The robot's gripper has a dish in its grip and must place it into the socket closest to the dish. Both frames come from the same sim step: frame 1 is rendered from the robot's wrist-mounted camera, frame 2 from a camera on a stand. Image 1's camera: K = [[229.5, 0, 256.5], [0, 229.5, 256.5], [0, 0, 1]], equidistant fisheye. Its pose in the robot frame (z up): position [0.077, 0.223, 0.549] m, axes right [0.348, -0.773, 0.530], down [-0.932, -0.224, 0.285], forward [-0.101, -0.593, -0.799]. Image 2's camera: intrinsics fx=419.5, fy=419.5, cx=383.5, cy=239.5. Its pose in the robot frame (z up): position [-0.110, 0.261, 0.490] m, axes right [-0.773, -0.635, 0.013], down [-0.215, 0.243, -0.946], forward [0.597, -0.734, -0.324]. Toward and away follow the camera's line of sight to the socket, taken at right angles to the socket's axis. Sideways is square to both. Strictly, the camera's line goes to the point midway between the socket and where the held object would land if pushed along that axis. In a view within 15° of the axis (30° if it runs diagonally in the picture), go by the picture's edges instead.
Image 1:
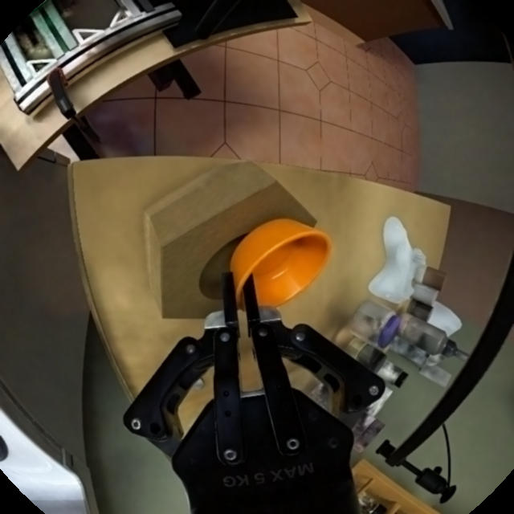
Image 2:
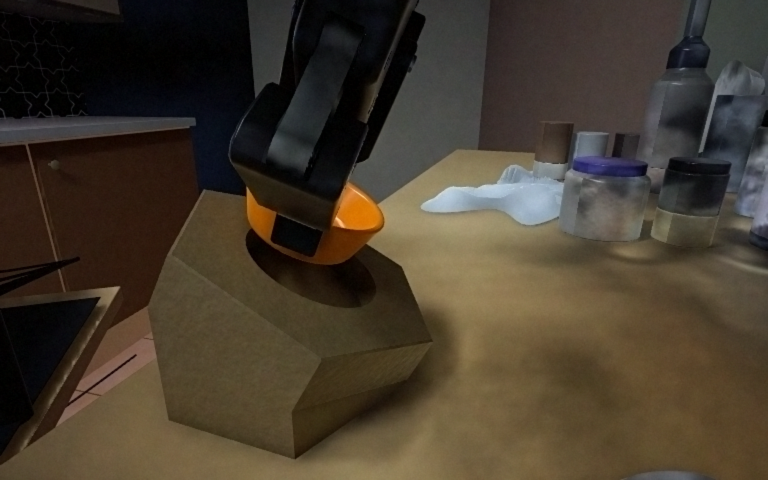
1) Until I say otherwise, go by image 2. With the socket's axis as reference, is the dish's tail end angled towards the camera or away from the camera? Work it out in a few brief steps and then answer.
If it were straight, the dish would be seen about 66° from end-on
It's seen about 63° from end-on
Its tail end leans 66 - 63 = 3° towards the camera, so its leading end points away from the camera
Answer: Towards
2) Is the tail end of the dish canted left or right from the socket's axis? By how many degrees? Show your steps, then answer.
Leading end at (301, 233)
10 mm back along its center line: (307, 218)
If it were straight, that would be at (308, 218)
The difference has a component of 0.7 px left
At about 1.85 px/mm, that's 0.7 / 1.85 = 0.4 mm
Its tail end leans asin(0.4 / 10) = 2° that way, so its leading end points right
Answer: Left, 2°
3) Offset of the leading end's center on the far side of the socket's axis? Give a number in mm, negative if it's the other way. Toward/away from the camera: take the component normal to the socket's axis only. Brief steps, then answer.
Image 2: leading end at (301, 233), socket at (314, 261)
Image 1: leading end at (266, 251), socket at (243, 268)
Let g be the gap along the axis, d the offset away from image 2's camera, and s the offset to the right in image 2
s ≈ -13.1 mm
In image 2 it looks 10.6 mm out along the axis: 0.9 g + 0.44 d + 0.01 s = 10.6
In image 1 it looks 21.2 mm across the axis (right is positive): 0.94 d - 0.35 s = 21.2
Solving: g = 3.3 mm, d = 17.7 mm
Answer: 17.7
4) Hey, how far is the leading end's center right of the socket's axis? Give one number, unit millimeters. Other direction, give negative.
-13.1
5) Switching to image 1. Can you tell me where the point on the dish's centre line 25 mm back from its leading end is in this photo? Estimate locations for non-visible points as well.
(285, 275)
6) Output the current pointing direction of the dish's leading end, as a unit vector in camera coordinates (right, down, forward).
[-0.49, -0.67, 0.56]
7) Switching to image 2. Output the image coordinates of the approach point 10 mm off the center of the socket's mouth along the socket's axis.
(322, 246)
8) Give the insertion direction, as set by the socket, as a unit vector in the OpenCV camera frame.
[-0.47, 0.82, 0.33]
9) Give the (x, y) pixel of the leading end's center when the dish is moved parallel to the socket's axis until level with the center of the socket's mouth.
(298, 238)
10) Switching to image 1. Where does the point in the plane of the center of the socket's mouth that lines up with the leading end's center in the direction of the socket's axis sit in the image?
(264, 248)
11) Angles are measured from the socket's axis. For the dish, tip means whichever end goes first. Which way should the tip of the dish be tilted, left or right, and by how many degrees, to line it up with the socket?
Left, 2 degrees
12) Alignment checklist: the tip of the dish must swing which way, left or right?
left
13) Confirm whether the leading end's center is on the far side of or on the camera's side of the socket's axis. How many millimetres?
Camera's side, 4.5 mm
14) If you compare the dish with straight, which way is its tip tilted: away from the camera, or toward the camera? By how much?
Away from the camera, 3 degrees
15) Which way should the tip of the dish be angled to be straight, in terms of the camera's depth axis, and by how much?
Toward the camera, 3°
